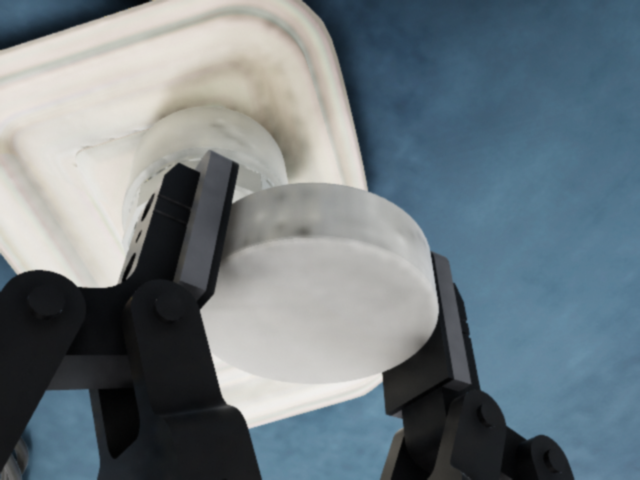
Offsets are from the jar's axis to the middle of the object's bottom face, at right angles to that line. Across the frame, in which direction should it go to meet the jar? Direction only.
left
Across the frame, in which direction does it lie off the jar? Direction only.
right
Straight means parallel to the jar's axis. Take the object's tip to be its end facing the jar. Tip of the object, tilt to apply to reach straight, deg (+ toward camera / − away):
-12°
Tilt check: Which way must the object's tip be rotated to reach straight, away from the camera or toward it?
The tip must be rotated 12° away from the camera.
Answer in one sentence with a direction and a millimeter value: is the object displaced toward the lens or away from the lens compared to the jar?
It is displaced 17 mm toward the lens.
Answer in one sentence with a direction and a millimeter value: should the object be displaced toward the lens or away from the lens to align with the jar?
It should be displaced 17 mm away from the lens.
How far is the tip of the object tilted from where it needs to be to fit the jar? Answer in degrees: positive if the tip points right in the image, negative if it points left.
+8°
